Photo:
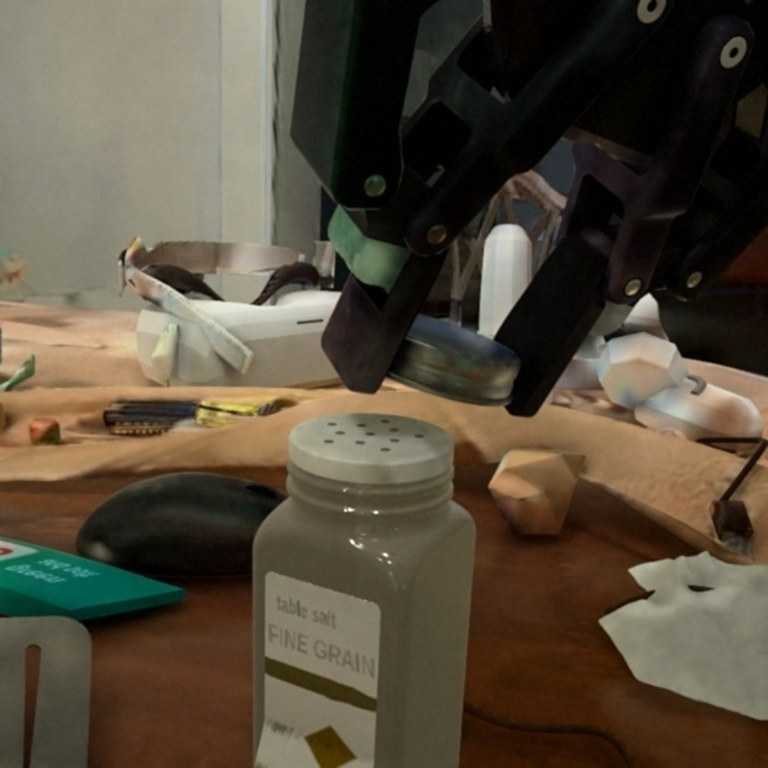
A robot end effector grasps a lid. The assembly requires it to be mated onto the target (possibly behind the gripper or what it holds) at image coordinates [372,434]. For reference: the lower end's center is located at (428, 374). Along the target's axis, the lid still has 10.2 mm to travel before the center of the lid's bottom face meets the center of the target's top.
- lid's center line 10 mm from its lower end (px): (440, 337)
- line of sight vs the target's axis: 73°
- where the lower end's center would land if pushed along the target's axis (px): (425, 412)
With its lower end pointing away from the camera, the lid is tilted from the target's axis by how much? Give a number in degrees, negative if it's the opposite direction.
-1
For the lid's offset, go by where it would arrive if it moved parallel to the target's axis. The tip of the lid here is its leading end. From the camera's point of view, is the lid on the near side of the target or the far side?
The far side.
